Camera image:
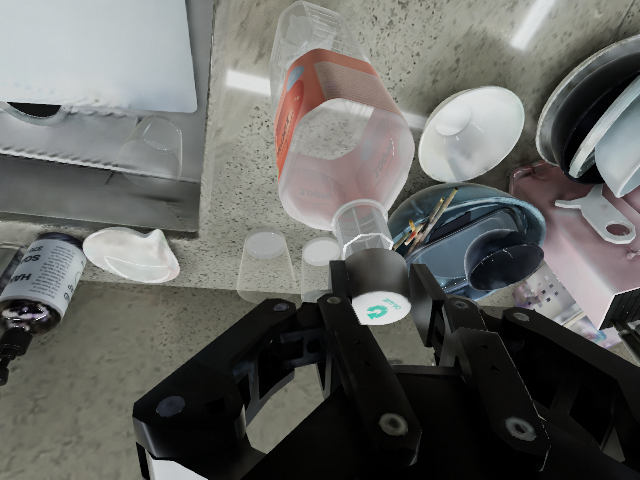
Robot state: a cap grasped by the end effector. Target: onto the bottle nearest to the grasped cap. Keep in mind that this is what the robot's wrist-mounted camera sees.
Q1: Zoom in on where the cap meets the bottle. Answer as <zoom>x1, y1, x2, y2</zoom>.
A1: <zoom>320, 210, 450, 340</zoom>
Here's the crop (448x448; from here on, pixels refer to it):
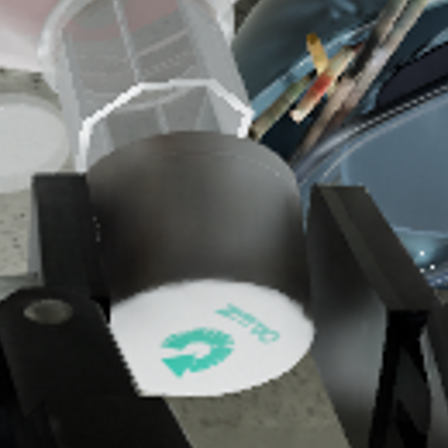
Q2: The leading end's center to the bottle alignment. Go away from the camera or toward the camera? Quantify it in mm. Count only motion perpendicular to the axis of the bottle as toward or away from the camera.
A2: toward, 0.4 mm
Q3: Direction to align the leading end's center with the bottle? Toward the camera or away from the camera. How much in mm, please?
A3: toward, 0.4 mm
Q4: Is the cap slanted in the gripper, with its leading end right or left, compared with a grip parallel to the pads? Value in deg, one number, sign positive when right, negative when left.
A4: 0
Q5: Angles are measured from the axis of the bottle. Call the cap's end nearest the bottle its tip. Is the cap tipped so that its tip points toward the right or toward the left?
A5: Its tip points toward the right.
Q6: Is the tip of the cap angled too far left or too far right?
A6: Too far right
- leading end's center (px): (183, 203)
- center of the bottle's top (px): (163, 141)
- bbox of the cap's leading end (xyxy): [70, 128, 298, 268]
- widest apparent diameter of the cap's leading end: 228 px
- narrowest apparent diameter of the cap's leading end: 139 px
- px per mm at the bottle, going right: 6.7
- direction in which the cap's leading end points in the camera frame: [0.02, -0.74, 0.67]
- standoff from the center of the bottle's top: 11.9 mm
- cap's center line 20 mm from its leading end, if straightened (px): (217, 319)
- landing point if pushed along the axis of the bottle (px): (165, 142)
